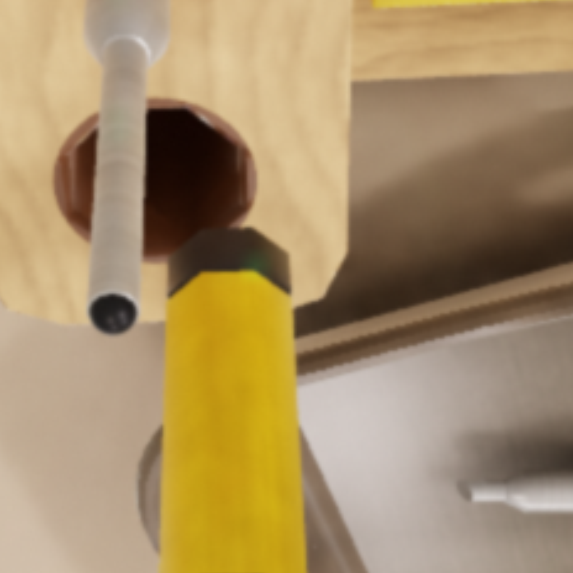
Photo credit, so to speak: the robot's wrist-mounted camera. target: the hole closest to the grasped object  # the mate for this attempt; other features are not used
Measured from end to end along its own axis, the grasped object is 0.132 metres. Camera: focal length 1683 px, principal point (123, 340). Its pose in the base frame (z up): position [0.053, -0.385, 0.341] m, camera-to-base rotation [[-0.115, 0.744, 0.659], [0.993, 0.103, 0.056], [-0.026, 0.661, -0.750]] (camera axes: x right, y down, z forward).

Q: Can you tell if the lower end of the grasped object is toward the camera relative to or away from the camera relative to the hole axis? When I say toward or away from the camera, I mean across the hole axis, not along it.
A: Toward
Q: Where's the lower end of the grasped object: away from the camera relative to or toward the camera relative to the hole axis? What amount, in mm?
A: Toward, 4.0 mm
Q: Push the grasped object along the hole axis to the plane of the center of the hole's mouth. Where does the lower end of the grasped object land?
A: (225, 155)
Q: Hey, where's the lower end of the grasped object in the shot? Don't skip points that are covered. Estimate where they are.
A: (229, 268)
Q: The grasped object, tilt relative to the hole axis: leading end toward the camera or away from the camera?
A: Toward
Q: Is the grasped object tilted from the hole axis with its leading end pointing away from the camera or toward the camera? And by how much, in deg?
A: Toward, 2°
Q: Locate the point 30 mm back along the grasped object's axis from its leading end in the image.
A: (231, 474)
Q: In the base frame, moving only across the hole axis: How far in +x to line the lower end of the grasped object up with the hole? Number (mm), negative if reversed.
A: 5.1
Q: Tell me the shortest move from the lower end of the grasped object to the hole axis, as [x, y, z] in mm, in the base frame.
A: [5.1, -7.7, 0.0]
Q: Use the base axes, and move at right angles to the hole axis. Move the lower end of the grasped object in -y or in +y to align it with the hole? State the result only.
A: -y
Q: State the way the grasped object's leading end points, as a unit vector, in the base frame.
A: [-0.04, 0.01, -1.00]
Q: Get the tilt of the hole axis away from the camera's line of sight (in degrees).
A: 36°
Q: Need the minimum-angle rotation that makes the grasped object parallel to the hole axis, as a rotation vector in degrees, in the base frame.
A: [0, -2, 0]
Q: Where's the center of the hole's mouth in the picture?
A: (154, 183)
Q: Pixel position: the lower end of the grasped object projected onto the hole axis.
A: (152, 297)
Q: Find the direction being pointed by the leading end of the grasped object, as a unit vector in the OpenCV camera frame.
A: [0.04, -0.69, 0.73]
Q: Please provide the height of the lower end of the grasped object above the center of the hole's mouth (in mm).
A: 21.2 mm
